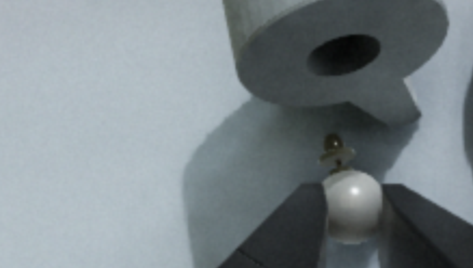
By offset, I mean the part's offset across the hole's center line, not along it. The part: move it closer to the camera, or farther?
Closer
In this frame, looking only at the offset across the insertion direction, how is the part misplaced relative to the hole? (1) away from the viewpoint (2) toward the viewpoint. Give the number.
1
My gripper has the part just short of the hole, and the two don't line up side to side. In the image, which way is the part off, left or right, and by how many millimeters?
Left, 5.5 mm
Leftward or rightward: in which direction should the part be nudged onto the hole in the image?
Rightward
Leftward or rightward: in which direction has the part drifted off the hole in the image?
Leftward
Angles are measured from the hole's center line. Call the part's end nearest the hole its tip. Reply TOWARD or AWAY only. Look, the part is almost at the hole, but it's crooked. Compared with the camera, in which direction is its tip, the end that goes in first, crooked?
TOWARD
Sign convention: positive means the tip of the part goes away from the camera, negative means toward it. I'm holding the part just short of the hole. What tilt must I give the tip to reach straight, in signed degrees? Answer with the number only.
3
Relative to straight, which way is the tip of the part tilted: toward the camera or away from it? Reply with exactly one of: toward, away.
toward
